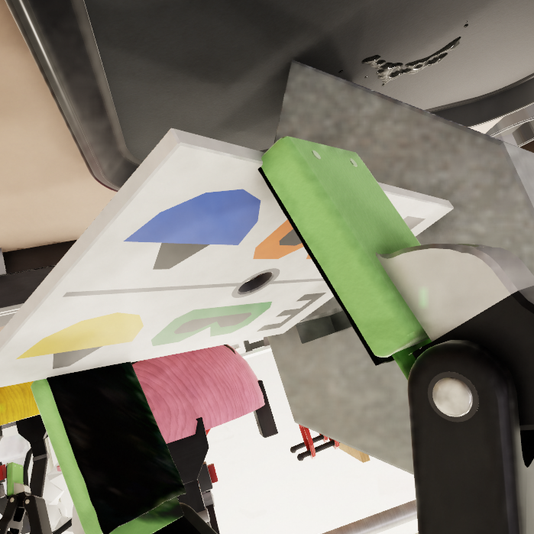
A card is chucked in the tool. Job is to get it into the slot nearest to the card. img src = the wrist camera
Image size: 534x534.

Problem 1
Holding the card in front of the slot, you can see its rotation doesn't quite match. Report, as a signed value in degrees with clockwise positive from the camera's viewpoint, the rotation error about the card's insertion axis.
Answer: -13.4 degrees
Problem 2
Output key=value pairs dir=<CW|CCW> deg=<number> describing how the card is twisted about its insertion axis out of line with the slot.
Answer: dir=CCW deg=13.4
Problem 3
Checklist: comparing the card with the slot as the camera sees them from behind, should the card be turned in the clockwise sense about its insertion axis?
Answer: Yes
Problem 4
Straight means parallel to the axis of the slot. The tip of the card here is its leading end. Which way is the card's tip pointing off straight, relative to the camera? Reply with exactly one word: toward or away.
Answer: away
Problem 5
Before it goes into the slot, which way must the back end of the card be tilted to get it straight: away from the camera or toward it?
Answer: The back end must be tilted 4.0° away from the camera.
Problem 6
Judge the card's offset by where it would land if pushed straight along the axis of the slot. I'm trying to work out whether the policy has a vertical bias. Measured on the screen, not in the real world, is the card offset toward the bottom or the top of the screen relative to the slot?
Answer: Top
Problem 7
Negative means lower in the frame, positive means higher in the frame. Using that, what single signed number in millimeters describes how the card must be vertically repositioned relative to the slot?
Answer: -11.0 mm
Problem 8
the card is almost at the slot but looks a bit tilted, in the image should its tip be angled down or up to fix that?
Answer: its tip should be angled up.
